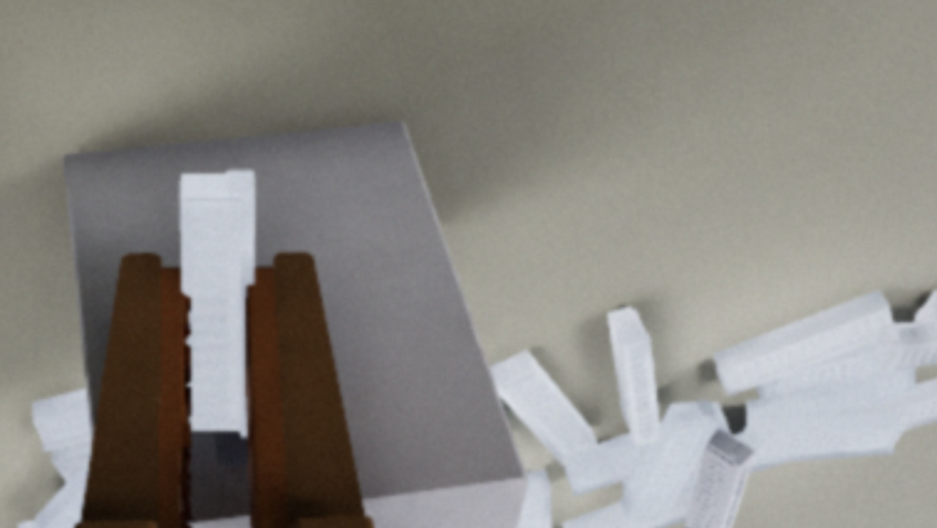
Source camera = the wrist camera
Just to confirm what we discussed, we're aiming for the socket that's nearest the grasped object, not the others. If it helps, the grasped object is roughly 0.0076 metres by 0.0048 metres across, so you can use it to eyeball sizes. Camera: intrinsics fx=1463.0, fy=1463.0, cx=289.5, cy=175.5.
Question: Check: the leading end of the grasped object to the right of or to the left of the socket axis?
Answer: Left

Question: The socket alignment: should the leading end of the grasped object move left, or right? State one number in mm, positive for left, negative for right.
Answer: -4.5

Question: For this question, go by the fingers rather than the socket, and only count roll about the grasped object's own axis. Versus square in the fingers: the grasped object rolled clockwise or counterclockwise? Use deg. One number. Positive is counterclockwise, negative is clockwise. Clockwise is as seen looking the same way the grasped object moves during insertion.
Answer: -1

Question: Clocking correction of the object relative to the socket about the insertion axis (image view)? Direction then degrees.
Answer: CCW 9 deg

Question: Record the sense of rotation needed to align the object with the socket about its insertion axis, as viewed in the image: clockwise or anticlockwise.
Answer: anticlockwise

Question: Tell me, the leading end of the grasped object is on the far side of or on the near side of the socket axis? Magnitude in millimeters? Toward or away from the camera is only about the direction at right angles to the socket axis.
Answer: 0.2 mm to the far side

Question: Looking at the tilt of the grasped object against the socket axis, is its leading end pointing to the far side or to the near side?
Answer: Near side

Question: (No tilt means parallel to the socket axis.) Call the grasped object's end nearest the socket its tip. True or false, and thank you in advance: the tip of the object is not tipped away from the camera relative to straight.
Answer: True

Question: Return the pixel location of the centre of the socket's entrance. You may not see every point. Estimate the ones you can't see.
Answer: [258, 437]

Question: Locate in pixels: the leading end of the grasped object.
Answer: [218, 424]

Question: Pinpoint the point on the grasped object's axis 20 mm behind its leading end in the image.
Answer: [217, 272]

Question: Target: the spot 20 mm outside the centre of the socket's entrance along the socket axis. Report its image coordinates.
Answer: [261, 323]

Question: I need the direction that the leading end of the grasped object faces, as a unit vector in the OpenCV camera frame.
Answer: [-0.02, 0.88, 0.47]

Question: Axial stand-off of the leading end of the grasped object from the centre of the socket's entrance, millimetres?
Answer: 2.0 mm

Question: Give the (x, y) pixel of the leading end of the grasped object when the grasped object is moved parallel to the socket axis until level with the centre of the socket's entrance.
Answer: [218, 435]

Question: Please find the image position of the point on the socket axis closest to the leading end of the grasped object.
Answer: [258, 426]
